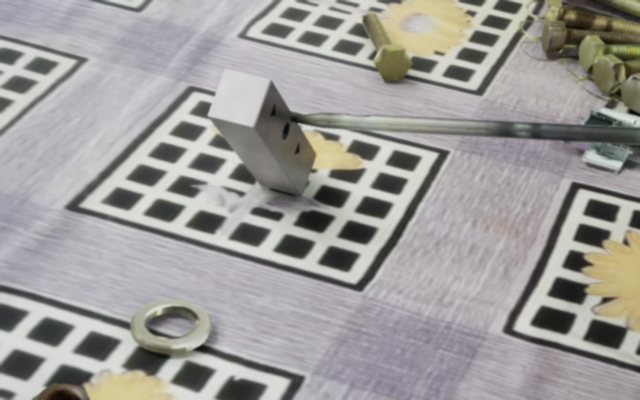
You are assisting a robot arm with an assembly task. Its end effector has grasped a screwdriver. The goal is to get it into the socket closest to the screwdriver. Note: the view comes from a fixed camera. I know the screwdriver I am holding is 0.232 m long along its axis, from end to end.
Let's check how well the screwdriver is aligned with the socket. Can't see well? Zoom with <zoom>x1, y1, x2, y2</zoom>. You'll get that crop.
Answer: <zoom>260, 70, 360, 170</zoom>
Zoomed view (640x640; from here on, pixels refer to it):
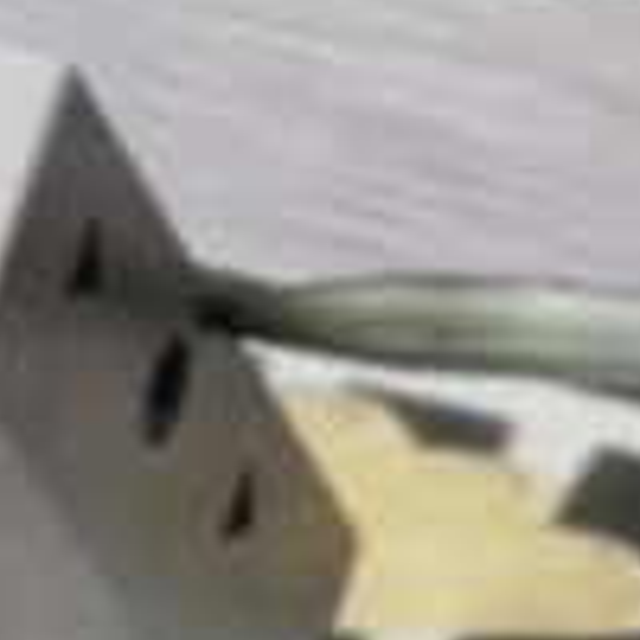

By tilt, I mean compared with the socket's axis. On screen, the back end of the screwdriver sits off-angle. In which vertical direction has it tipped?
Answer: Up

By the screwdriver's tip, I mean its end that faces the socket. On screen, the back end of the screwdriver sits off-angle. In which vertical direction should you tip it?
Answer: Down

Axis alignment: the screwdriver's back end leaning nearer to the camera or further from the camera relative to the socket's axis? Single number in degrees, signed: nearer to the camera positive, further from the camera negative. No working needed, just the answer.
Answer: 12.4

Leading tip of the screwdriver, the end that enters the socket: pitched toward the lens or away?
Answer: Away

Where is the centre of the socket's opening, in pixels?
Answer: (166, 391)

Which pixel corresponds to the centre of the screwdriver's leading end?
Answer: (203, 311)

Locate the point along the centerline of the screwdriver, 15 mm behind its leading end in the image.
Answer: (410, 323)

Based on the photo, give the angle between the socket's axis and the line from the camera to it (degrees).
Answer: 71.2°

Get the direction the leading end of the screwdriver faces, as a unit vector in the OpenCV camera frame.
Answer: [-0.87, -0.08, 0.49]

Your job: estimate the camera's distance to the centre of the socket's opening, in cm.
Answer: 57.2 cm

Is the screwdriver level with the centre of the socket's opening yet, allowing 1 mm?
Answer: Yes

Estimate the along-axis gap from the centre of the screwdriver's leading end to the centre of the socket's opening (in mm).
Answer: 1 mm

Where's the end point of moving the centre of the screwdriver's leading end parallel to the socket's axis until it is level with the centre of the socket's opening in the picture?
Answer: (193, 309)

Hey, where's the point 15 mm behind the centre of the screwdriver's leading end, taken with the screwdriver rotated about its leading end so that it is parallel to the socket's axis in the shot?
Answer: (423, 366)
